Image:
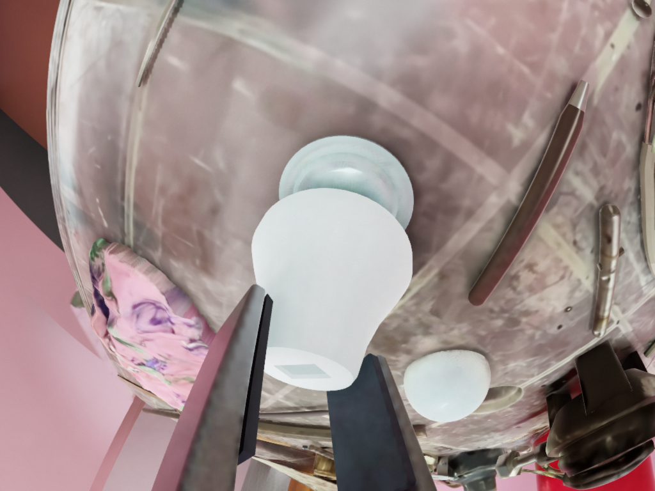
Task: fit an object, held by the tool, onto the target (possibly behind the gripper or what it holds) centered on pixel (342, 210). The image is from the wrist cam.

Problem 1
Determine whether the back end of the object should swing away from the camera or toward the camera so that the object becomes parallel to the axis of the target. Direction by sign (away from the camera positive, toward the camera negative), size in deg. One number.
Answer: -6
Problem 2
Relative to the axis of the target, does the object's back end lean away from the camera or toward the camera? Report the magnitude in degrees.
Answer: away, 6°
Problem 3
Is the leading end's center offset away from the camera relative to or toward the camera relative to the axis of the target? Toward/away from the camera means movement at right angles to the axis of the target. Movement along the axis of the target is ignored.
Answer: away
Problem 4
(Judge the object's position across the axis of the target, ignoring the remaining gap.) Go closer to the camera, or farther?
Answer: Closer.
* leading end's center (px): x=333, y=254
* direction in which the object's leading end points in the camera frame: [0.19, -0.66, 0.73]
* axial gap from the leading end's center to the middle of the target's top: 4.9 mm
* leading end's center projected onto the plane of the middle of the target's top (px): x=335, y=246
